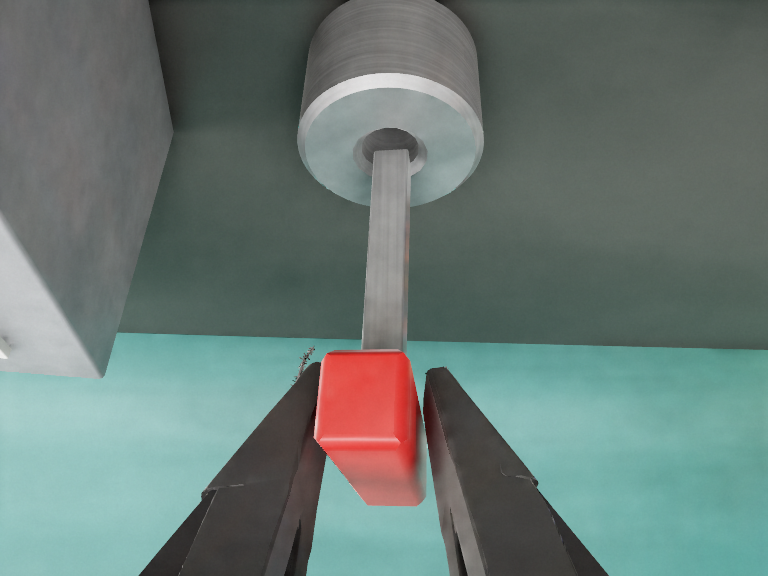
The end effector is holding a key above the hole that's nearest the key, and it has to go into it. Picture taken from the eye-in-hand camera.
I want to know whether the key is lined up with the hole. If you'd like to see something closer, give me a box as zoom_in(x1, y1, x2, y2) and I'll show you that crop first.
zoom_in(300, 80, 500, 280)
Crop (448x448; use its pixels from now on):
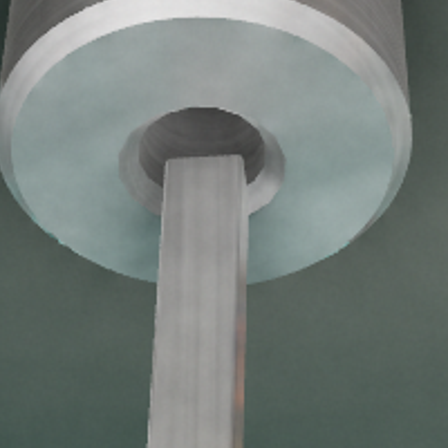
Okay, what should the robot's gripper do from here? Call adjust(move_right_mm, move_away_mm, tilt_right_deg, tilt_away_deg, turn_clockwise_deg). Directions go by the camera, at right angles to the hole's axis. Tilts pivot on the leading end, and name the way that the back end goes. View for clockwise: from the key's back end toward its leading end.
adjust(-0.7, -0.3, 1, -1, 0)
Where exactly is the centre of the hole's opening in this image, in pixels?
(201, 168)
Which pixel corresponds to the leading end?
(208, 179)
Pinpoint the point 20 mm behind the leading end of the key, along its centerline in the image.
(201, 335)
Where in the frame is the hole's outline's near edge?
(203, 110)
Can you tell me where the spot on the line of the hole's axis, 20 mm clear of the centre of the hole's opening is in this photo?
(197, 320)
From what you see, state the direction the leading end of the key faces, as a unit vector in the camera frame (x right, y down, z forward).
[0.04, -0.87, 0.50]
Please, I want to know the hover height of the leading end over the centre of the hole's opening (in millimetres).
1.2
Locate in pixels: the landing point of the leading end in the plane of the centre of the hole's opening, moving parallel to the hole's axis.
(208, 170)
